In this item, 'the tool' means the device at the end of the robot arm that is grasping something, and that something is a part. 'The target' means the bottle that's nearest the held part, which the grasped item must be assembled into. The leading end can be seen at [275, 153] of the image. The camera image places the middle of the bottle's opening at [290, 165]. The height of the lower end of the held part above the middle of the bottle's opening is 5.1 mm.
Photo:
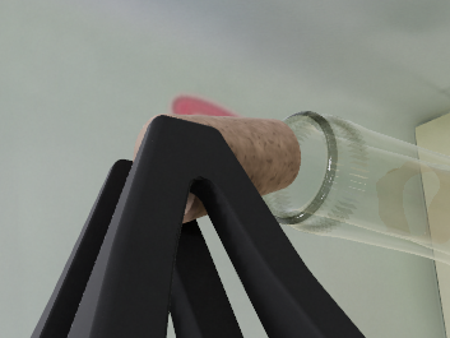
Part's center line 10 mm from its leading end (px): [245, 158]
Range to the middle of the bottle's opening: 15.2 cm
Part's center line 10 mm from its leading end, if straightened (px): [241, 144]
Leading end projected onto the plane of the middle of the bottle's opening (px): [292, 158]
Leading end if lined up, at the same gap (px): [273, 161]
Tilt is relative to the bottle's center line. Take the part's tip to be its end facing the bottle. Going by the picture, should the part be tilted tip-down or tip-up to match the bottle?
tip-down
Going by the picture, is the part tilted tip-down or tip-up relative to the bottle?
tip-up
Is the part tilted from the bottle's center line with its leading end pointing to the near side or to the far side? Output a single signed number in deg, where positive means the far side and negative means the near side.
12
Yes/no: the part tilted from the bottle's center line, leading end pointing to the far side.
Yes
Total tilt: 20°
